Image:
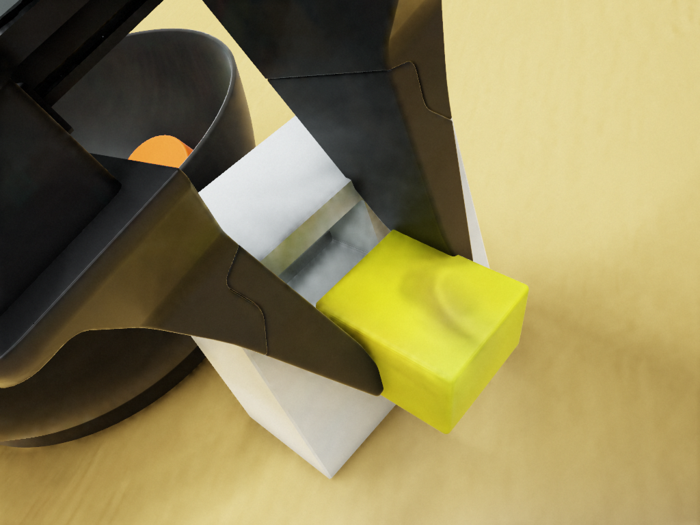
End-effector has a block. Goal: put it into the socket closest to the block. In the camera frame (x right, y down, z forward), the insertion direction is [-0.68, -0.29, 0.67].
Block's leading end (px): (358, 290)
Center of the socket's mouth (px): (332, 271)
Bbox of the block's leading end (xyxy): [308, 223, 399, 358]
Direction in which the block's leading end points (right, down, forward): [-0.77, -0.39, 0.51]
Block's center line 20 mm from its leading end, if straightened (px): (429, 324)
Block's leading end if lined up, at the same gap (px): (350, 279)
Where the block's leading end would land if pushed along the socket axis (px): (340, 282)
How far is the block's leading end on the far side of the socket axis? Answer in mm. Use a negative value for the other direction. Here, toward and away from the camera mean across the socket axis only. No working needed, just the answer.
3.8
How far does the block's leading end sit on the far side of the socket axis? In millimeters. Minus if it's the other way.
3.8
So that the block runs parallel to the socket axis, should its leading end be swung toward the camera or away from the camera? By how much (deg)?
Away, 11°
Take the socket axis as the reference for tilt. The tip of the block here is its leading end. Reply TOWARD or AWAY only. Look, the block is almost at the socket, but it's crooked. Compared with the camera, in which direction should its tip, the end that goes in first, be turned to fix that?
AWAY
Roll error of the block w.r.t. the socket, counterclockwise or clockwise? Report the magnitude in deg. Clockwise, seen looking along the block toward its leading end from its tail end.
Clockwise, 6°
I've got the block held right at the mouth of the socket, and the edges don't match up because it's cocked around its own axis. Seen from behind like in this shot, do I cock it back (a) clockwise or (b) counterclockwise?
b
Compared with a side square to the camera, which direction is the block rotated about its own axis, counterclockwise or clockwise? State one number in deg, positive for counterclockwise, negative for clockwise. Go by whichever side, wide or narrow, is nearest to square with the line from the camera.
-34
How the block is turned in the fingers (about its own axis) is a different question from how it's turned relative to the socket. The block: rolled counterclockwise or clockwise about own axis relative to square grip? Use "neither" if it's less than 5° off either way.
Clockwise
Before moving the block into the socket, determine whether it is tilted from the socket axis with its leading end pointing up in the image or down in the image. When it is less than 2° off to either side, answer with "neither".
Up
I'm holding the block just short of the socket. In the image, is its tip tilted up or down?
Up
